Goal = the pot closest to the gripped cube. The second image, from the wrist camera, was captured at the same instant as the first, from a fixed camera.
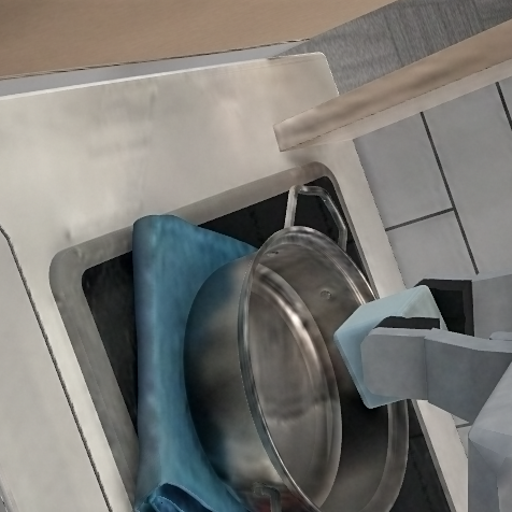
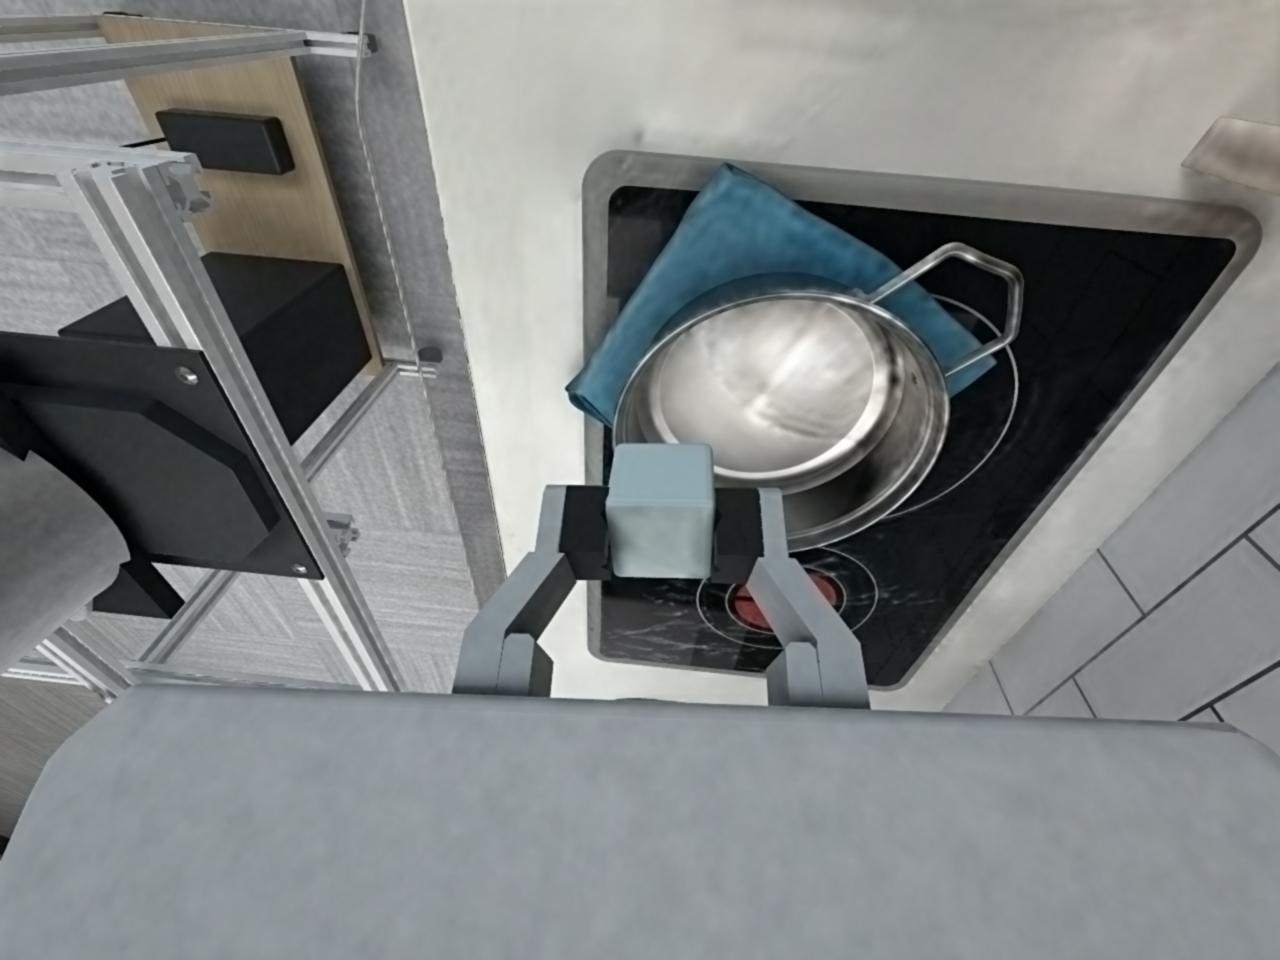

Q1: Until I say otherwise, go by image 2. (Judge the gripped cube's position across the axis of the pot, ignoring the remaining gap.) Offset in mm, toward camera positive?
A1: 16 mm
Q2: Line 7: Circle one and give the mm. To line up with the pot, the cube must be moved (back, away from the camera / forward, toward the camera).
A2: Back, away from the camera, 16 mm
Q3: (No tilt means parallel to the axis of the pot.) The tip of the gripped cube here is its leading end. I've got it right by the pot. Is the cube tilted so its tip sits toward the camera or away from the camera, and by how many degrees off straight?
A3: Tip away from the camera, 2°
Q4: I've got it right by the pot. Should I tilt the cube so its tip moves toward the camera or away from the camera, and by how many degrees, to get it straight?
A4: Tip toward the camera, 2°
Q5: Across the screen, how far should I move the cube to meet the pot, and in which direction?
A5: 30 mm to the right
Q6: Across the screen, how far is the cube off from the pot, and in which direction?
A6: 30 mm to the left
